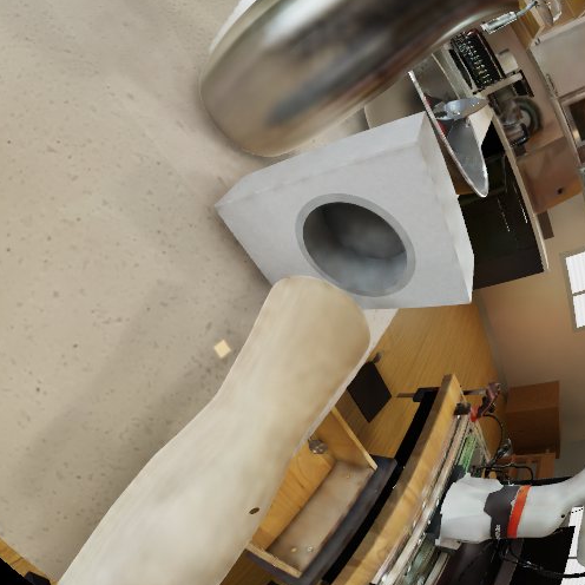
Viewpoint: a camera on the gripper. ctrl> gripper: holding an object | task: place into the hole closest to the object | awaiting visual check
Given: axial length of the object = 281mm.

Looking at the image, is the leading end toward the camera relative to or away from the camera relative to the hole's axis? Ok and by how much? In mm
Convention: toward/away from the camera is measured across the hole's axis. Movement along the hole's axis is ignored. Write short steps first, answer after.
Leading end at (324, 311), hole at (353, 251)
Gap along the axis ≈ 19.5 mm
Pushed straight in, it lands at (342, 275)
Its miss has a component of 26.6 px away from the camera
Scale that way ≈ 1.57 px/mm
Offset = 26.6 / 1.57 = 16.9 mm
Answer: 16.9 mm away
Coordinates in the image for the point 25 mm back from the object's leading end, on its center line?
(294, 363)
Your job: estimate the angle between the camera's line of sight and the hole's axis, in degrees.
48
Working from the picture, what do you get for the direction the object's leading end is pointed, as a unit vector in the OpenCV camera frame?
[0.46, -0.57, 0.69]
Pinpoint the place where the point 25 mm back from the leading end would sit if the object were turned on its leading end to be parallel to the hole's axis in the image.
(297, 364)
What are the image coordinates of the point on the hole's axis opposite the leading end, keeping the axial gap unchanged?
(335, 289)
